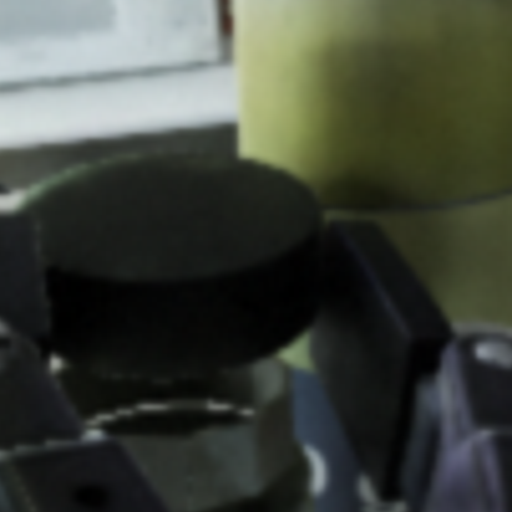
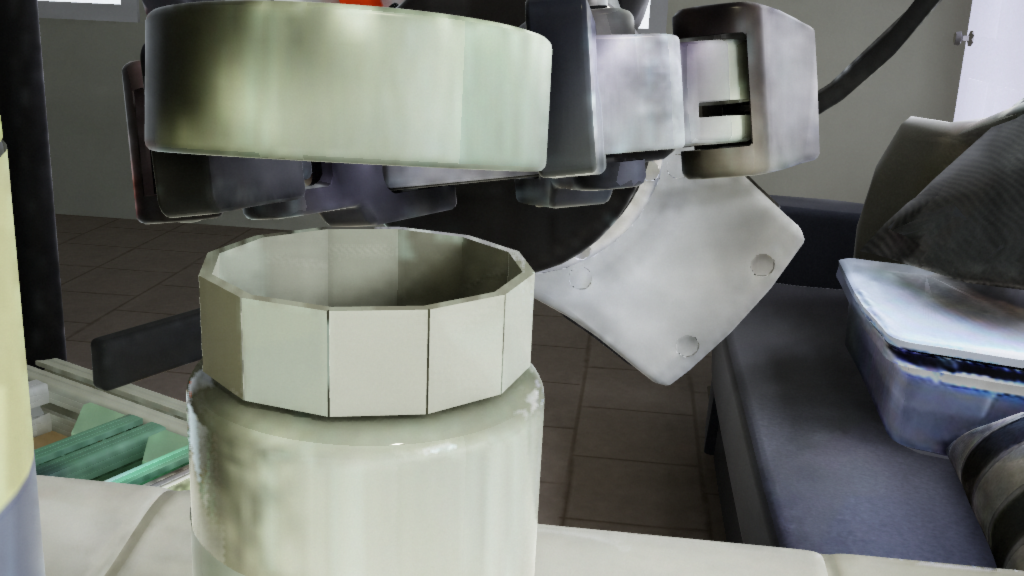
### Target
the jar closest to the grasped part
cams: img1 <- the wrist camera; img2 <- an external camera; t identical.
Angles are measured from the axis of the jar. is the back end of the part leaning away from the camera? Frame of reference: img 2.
yes
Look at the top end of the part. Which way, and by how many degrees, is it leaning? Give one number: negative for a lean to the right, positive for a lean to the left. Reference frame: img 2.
-2°
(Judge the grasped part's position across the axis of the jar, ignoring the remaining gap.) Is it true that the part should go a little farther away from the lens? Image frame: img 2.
Yes
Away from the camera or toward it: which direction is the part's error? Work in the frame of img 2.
Toward the camera.
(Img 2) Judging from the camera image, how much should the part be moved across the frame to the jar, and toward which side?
2 mm toward the right
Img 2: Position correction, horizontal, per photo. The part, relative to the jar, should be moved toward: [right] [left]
Right
